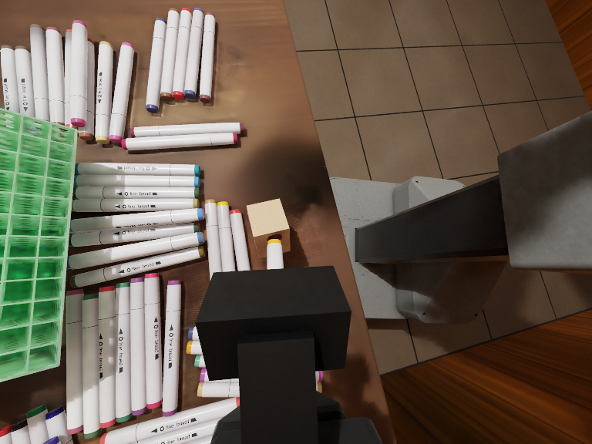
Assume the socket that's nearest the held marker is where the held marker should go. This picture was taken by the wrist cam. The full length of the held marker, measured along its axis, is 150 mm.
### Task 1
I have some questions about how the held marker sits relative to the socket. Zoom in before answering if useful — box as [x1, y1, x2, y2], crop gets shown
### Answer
[220, 210, 320, 310]
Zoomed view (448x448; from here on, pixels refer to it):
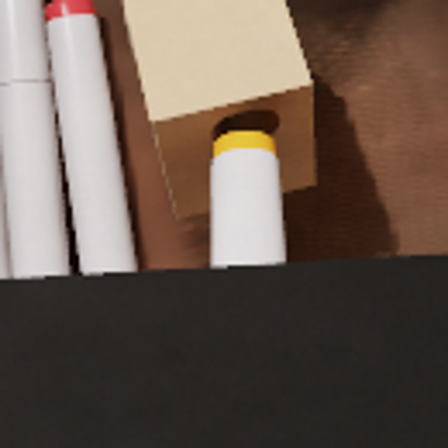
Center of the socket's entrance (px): [246, 128]
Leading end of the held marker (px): [244, 144]
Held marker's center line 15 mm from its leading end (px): [246, 199]
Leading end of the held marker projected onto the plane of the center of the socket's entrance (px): [238, 121]
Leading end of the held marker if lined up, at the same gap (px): [252, 150]
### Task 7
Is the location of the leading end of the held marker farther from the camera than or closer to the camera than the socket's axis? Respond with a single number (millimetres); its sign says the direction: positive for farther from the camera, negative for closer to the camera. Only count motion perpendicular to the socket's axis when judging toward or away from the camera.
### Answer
-3.9
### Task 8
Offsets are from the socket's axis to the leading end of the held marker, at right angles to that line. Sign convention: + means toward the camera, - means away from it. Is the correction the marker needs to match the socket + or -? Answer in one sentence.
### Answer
The correction is -.
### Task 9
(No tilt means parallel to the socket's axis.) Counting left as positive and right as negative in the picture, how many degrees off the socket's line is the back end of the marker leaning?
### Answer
11°
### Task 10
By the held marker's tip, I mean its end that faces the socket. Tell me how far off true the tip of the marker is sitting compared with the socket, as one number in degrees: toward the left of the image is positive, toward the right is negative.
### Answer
-11°
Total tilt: 11 deg
